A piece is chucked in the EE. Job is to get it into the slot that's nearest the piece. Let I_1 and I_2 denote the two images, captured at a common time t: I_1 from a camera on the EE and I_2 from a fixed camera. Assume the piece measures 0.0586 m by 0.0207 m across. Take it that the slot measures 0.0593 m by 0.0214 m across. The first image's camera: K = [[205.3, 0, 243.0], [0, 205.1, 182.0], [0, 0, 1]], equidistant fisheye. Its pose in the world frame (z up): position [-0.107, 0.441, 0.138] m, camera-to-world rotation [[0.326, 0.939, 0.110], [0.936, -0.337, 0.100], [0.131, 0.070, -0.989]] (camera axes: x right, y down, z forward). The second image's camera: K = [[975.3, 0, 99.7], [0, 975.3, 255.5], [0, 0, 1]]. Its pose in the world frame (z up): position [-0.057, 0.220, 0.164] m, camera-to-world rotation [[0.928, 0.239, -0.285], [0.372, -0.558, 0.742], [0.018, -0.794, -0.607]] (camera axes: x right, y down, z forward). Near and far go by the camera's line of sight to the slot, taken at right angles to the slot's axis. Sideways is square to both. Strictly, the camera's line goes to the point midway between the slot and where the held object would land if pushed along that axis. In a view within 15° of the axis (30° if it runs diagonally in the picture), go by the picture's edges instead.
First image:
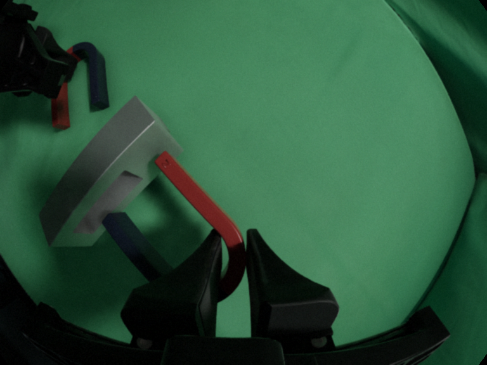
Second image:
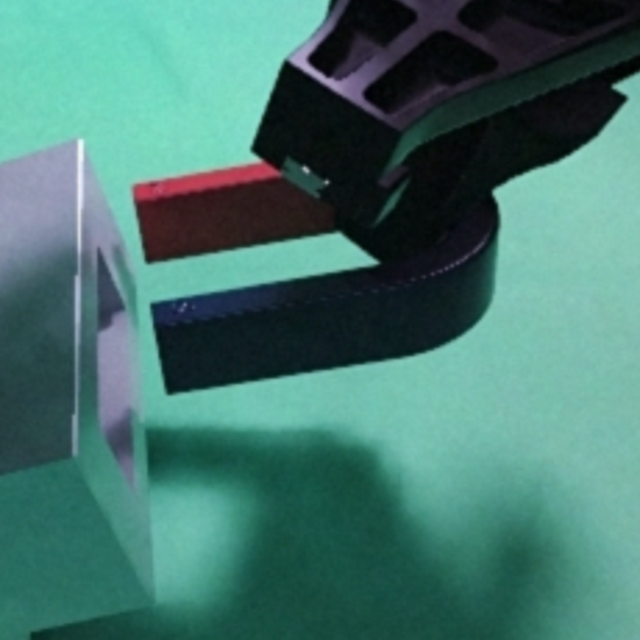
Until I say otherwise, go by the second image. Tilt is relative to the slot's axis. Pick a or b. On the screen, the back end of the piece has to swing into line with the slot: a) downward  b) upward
b
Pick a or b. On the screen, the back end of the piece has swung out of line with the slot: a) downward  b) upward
a
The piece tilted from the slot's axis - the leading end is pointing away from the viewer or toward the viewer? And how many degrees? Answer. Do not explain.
toward, 7.6°
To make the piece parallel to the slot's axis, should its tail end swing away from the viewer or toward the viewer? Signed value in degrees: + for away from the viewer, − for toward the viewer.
-7.6
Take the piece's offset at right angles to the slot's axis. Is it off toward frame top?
Yes
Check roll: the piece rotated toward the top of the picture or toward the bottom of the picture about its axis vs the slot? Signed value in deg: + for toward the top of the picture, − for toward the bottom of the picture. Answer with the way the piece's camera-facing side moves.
+0.4
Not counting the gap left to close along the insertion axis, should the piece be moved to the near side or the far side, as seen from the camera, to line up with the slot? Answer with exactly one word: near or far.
near
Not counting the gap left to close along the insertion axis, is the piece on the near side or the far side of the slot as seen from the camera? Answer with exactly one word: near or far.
far
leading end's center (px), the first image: (137, 188)
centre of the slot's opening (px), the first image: (105, 206)
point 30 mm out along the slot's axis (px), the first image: (127, 244)
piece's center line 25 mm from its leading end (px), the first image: (162, 220)
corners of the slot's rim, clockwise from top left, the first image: (124, 169), (143, 178), (93, 233), (71, 232)
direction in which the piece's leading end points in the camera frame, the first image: [-0.70, -0.71, 0.05]
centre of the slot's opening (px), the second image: (114, 359)
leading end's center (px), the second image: (145, 282)
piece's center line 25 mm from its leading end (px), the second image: (250, 264)
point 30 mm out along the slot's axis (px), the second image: (249, 322)
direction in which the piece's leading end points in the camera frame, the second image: [-0.98, 0.17, 0.07]
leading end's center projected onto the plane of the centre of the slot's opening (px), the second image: (114, 291)
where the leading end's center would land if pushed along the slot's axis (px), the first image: (131, 179)
